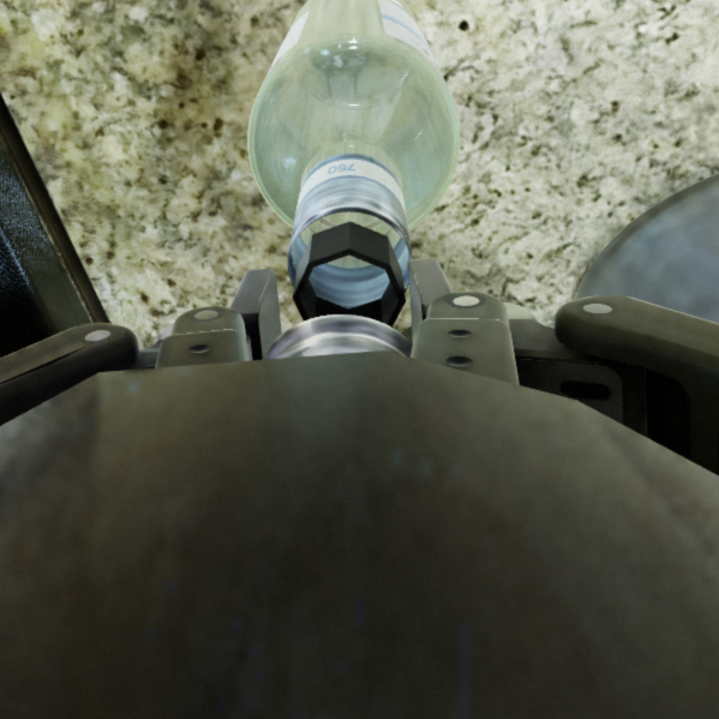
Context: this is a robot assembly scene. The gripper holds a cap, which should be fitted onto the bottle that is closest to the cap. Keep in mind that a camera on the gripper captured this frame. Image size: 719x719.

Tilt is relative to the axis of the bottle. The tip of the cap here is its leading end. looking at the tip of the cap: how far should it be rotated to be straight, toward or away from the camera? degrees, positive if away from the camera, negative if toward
+8°
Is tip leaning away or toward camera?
toward
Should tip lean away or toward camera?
away
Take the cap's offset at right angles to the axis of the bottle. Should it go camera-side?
No.
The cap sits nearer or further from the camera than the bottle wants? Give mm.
Nearer, 1.7 mm.
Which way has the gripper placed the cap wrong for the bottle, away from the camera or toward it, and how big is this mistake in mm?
Toward the camera, 1.7 mm.
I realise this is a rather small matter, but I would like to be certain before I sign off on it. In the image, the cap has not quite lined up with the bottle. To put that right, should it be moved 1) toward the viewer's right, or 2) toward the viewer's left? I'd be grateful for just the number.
1
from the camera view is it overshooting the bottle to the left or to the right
to the left
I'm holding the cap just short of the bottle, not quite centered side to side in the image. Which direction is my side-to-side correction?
Rightward.
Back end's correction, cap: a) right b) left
b
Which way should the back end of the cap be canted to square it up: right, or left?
It should be canted left.
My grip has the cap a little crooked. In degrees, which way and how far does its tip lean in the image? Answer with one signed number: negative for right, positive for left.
2°
